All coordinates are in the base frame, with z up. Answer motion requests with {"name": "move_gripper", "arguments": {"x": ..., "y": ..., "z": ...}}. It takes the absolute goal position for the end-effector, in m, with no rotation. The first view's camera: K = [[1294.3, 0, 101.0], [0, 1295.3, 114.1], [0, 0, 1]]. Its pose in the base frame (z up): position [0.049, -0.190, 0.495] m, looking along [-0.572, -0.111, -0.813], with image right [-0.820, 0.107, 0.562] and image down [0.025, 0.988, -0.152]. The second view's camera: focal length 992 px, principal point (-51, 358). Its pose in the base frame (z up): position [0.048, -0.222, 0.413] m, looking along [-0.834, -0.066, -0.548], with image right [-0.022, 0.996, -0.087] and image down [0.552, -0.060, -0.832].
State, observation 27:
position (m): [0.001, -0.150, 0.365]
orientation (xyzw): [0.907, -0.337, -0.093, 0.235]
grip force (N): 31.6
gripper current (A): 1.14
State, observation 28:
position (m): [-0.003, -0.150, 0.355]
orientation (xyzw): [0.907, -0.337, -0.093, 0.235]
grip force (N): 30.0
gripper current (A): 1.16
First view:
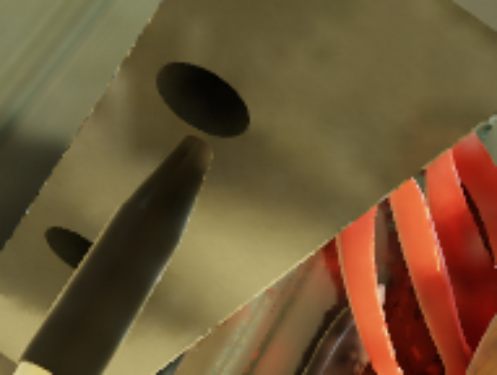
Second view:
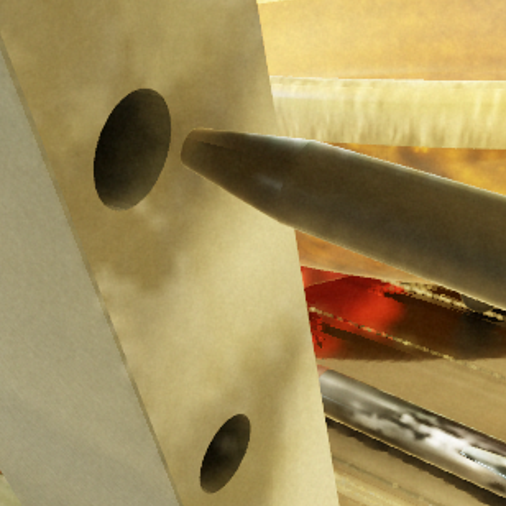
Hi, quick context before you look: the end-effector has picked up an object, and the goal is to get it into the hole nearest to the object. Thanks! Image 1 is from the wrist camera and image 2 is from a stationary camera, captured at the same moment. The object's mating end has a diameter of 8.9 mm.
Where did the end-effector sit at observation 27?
[0.001, -0.150, 0.365]
